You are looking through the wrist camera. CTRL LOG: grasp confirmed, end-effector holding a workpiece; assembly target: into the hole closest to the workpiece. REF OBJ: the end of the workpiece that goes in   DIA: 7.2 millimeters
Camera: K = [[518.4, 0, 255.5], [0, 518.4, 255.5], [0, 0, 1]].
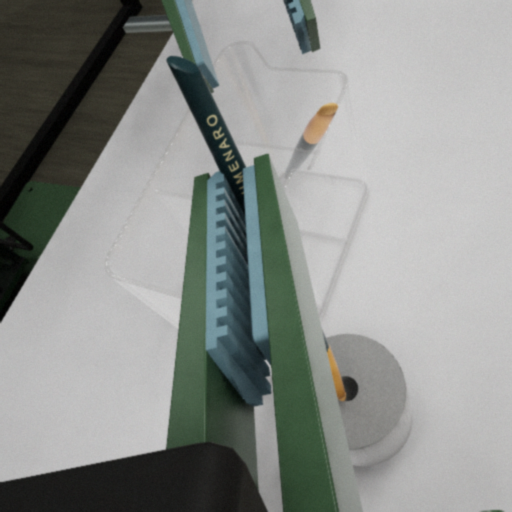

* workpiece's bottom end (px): [343, 401]
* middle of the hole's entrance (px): [345, 388]
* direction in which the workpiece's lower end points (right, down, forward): [0.32, 0.63, 0.71]
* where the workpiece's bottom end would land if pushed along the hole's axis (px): [343, 401]

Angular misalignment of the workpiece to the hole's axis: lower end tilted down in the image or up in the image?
down

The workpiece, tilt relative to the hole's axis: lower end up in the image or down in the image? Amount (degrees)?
11 deg down

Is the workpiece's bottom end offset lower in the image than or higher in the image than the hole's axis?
lower

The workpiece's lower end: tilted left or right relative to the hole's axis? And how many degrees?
1 deg right

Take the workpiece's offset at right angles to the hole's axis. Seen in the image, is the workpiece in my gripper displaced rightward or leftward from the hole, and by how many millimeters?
Leftward, 1 mm
